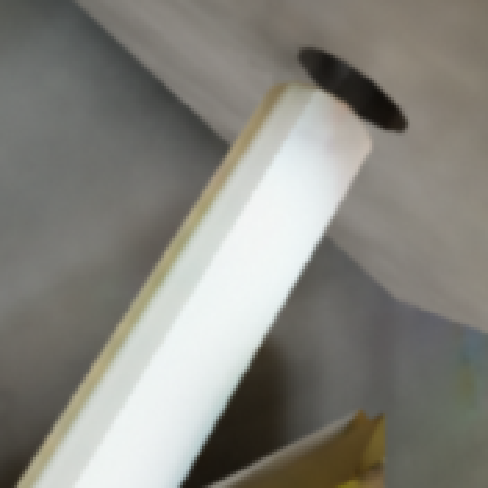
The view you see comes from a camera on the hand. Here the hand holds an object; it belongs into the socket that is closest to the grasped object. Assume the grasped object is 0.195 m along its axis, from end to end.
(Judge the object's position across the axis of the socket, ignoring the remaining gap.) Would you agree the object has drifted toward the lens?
No
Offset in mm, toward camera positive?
-3 mm
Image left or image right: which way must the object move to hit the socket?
Image right
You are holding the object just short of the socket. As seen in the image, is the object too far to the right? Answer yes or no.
No
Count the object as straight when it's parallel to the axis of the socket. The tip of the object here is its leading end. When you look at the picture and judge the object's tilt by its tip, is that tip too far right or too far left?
The tip is too far left.
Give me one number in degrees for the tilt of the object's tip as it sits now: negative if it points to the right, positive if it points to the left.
+5°
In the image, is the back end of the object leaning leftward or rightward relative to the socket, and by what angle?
Rightward, 5°
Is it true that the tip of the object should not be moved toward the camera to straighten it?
No
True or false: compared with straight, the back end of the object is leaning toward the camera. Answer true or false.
true
